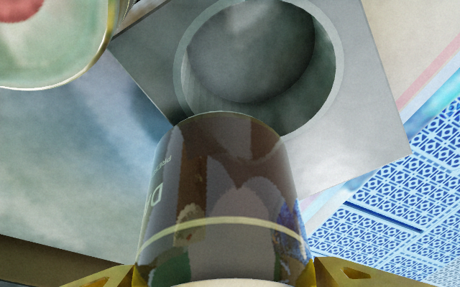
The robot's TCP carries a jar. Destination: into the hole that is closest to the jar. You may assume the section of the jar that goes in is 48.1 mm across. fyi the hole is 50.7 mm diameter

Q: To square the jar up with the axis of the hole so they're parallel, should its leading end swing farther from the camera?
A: Yes

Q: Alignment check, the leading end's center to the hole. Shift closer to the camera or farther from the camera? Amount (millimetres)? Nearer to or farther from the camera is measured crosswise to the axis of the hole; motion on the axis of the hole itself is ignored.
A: 28 mm closer
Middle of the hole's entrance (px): (258, 79)
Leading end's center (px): (220, 157)
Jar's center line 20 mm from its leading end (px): (222, 200)
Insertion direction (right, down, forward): [-0.04, -0.61, 0.79]
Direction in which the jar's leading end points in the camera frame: [-0.04, -0.68, 0.73]
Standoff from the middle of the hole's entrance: 4 mm
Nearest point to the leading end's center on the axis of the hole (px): (259, 86)
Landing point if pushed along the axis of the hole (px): (220, 150)
